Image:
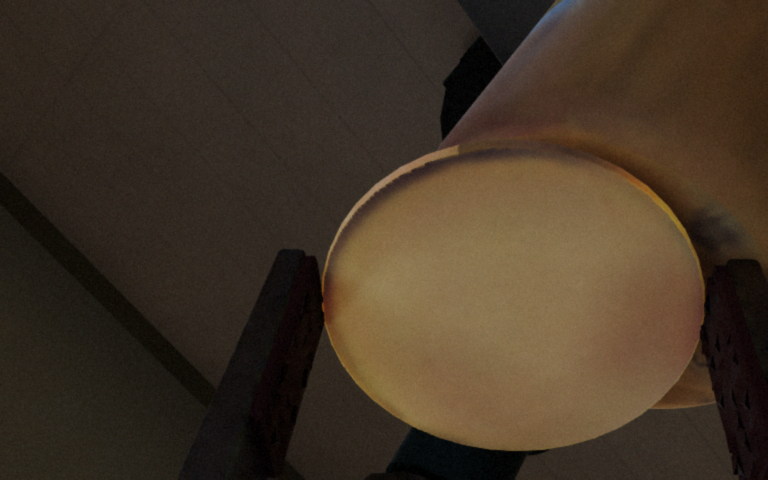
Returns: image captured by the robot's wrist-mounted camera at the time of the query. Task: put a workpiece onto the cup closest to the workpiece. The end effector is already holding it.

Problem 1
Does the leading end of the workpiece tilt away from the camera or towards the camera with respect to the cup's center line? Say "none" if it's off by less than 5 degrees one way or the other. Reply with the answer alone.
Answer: away
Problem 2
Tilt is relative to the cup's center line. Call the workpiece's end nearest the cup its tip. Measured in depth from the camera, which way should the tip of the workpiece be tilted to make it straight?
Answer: Toward the camera
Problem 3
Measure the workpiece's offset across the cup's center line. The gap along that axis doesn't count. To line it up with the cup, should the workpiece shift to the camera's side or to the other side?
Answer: the other side
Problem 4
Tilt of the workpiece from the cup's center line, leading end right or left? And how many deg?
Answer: left, 18 degrees
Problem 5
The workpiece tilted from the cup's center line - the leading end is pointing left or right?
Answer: left
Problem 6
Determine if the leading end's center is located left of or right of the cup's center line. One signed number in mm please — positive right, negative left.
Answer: -11.1
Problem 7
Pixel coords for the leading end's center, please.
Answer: (505,309)
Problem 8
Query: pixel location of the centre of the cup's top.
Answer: (577,293)
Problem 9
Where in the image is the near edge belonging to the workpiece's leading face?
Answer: (565,144)
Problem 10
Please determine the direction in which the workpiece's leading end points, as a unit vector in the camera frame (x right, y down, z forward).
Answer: [0.15, -0.52, 0.84]
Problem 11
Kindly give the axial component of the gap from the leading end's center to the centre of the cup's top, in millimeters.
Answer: 17.8 mm
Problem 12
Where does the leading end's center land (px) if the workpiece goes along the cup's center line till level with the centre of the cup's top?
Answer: (539,250)
